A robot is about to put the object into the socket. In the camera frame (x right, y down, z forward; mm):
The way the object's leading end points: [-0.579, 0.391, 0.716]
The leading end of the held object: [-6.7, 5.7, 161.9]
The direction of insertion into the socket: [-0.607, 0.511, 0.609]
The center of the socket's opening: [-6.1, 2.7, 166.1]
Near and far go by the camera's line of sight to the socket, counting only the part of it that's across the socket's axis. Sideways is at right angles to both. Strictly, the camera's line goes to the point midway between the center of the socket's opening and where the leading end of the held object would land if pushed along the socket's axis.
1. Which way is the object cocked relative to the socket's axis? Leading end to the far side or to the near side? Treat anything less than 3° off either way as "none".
Far side
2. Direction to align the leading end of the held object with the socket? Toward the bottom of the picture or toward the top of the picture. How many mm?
Up, 1.9 mm
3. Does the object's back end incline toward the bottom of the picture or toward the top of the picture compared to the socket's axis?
Down
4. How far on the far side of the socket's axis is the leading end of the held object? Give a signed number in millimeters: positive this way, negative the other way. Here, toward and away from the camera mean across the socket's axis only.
-4.8
